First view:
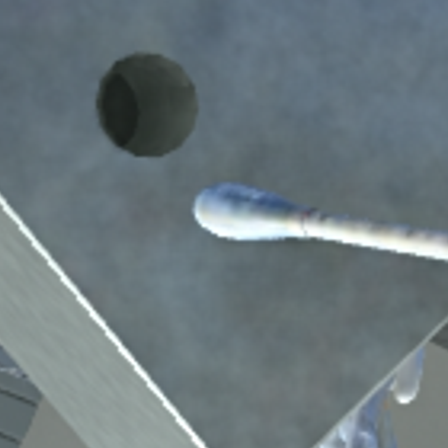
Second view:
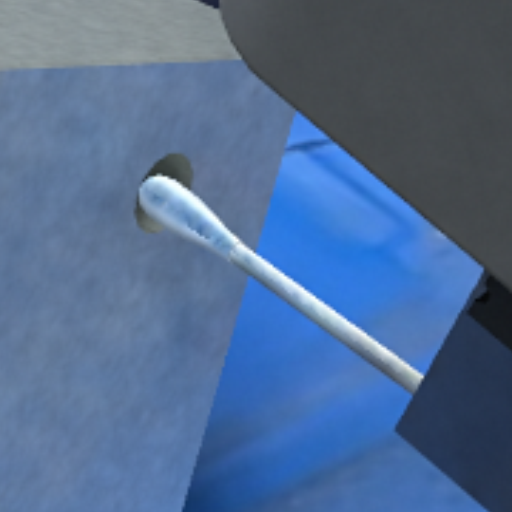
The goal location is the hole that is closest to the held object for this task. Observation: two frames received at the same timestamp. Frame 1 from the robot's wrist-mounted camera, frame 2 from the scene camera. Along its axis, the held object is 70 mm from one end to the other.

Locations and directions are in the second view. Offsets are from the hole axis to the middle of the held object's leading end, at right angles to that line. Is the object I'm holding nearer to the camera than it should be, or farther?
It's nearer than it should be.
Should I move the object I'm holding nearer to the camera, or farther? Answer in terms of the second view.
I should move it farther.
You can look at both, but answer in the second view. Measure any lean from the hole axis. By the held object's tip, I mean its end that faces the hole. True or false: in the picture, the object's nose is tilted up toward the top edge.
True
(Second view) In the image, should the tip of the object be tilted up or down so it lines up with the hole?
down
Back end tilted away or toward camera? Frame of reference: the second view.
toward
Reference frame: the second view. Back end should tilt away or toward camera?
away
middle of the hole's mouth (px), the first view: [148, 105]
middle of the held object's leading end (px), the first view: [205, 205]
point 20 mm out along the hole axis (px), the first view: [251, 92]
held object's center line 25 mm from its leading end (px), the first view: [395, 237]
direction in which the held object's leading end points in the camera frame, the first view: [-0.74, -0.12, 0.66]
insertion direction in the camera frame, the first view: [-0.62, -0.02, 0.78]
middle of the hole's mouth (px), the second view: [163, 193]
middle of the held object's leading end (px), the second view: [146, 187]
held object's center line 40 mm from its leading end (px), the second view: [397, 368]
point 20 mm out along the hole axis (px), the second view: [310, 265]
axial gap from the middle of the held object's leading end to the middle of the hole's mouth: 4 mm
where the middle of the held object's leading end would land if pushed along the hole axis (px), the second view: [117, 172]
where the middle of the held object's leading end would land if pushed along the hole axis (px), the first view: [186, 205]
